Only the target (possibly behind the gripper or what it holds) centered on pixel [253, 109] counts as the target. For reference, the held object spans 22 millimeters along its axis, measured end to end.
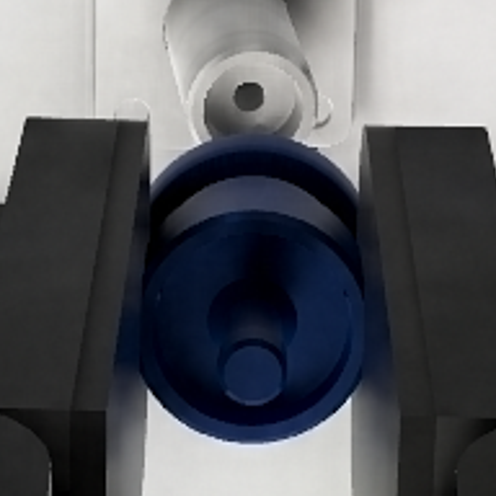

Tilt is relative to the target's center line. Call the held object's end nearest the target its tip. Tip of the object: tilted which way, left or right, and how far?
4.5° to the right
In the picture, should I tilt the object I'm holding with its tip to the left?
Yes
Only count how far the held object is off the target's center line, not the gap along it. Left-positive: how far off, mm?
2.5 mm
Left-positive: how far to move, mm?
-2.5 mm
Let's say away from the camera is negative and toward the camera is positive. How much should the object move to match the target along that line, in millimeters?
+2.6 mm
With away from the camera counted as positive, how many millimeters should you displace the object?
-2.6 mm
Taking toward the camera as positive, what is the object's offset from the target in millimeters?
-2.6 mm
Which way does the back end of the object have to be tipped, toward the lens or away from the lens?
Away from the lens
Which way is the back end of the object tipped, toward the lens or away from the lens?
Toward the lens
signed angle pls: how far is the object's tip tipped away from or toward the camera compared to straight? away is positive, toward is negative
+8.9°
